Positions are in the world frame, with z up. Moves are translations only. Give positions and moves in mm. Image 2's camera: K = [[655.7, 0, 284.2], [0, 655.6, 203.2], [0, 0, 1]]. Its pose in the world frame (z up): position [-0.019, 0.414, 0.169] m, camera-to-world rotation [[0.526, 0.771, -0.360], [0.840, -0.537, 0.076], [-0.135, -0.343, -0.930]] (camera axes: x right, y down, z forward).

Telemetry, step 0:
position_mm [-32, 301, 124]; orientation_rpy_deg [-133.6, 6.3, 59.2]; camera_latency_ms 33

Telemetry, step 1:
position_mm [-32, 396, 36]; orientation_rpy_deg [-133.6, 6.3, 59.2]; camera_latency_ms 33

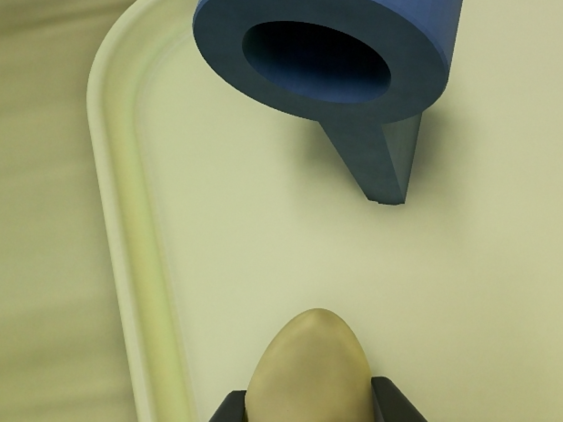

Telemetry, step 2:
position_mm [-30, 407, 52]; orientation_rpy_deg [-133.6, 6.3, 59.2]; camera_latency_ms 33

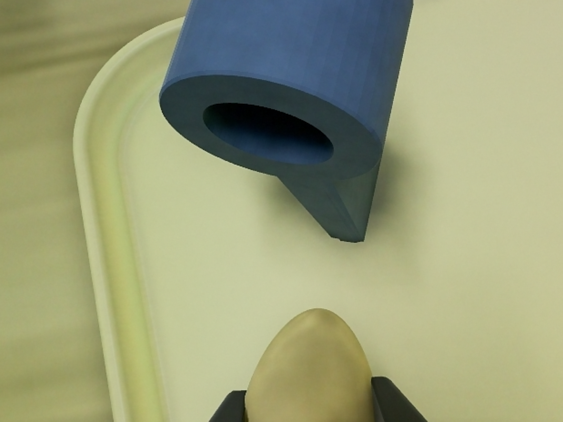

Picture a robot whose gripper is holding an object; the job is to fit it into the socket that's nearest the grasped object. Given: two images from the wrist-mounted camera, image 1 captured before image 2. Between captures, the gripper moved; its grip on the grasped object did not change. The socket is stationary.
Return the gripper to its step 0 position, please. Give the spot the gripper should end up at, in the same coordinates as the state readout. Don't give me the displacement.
[-32, 301, 124]
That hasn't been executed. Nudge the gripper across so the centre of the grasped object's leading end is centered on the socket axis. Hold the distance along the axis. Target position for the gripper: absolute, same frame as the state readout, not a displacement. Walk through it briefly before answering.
Now at [-30, 407, 52]
Move by [-11, -11, 7]
x: -30 - 11 = -41
y: 407 - 11 = 396
z: 52 + 7 = 59
So: [-41, 396, 59]
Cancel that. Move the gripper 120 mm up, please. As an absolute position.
[-30, 407, 172]
